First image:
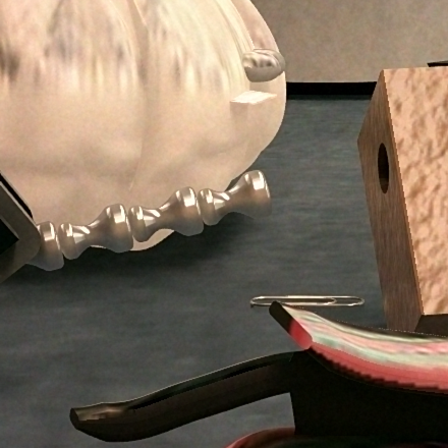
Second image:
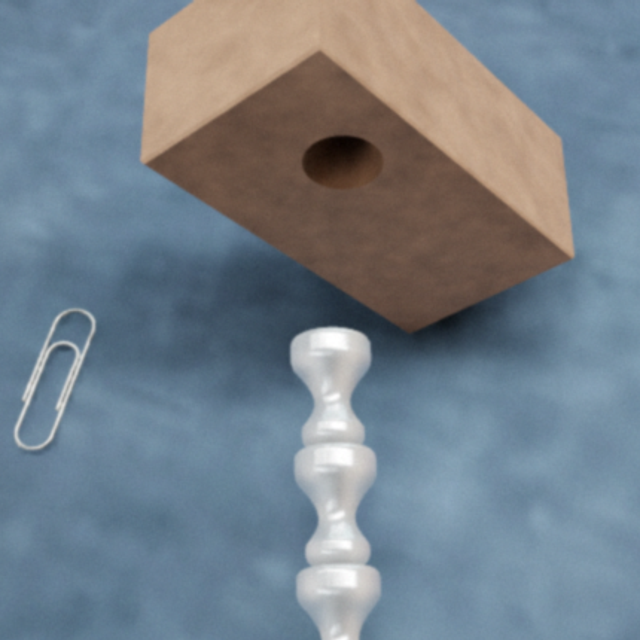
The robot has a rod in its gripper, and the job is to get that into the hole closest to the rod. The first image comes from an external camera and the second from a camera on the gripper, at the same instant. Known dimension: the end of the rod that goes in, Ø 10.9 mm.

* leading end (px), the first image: (266, 192)
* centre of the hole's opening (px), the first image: (383, 168)
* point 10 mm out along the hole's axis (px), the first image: (340, 170)
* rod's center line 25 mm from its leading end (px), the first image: (159, 219)
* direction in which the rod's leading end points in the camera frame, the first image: [0.95, -0.24, 0.18]
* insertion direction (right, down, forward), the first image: [0.97, -0.06, 0.22]
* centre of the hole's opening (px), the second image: (342, 163)
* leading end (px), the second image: (330, 339)
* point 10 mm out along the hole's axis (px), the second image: (343, 220)
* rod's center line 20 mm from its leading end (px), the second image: (334, 480)
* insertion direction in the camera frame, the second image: [-0.04, -0.90, 0.43]
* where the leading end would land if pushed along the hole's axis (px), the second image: (328, 183)
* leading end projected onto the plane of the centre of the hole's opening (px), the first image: (381, 185)
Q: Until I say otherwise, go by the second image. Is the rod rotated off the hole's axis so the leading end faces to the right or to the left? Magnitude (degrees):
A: 1 deg left
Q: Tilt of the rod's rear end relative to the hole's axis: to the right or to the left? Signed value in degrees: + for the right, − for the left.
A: +1
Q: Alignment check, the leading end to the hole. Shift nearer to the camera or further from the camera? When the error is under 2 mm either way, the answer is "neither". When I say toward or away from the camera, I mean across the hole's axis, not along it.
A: nearer
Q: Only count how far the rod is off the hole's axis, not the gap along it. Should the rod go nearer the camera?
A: Yes
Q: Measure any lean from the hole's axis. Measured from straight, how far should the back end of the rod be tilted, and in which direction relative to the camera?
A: 11°, toward the camera
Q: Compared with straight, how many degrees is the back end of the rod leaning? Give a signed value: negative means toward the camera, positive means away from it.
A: +11°
